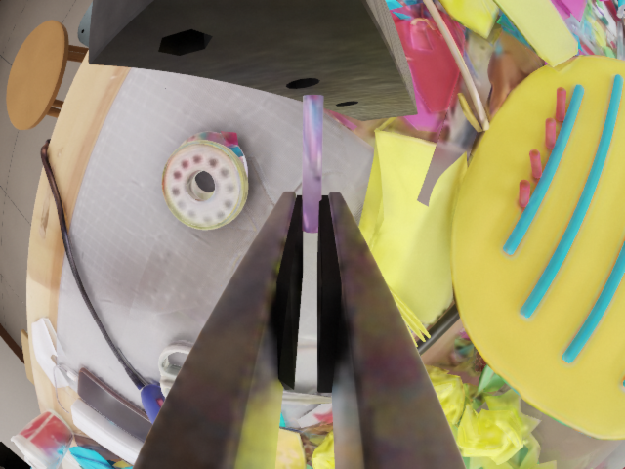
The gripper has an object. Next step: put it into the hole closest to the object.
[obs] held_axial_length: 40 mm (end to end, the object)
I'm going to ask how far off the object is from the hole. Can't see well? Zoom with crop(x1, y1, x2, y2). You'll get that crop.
crop(230, 30, 390, 190)
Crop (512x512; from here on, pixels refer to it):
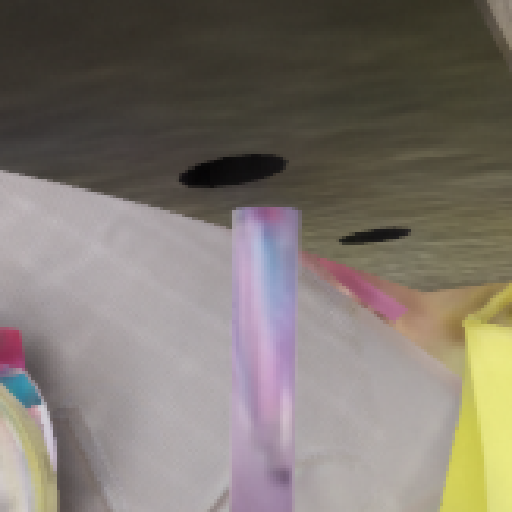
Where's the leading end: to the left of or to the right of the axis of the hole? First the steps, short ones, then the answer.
Leading end at [266, 209], hole at [232, 171]
Gap along the axis ≈ 2.8 mm
Pushed straight in, it lands at [262, 180]
Its miss has a component of 27.5 px right
Scale that way ≈ 11.59 px/mm
Offset = 27.5 / 11.59 = 2.4 mm
=> Right
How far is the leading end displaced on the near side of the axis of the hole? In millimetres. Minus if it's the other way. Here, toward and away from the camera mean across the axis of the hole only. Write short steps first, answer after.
Leading end at [266, 209], hole at [232, 171]
Gap along the axis ≈ 2.8 mm
Pushed straight in, it lands at [262, 180]
Its miss has a component of 13.1 px to the far side
Scale that way ≈ 2.97 px/mm
Offset = 13.1 / 2.97 = 4.4 mm
=> -4.4
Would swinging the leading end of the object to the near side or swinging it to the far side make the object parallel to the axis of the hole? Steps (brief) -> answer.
If it were straight, the object would be seen about 77° from end-on
It's seen about 82° from end-on
Its rear end leans 82 - 77 = 5° to the far side, so its leading end points to the near side
=> Far side
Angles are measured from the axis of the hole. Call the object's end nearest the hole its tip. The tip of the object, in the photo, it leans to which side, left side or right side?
right
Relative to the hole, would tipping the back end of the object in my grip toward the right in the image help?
Yes
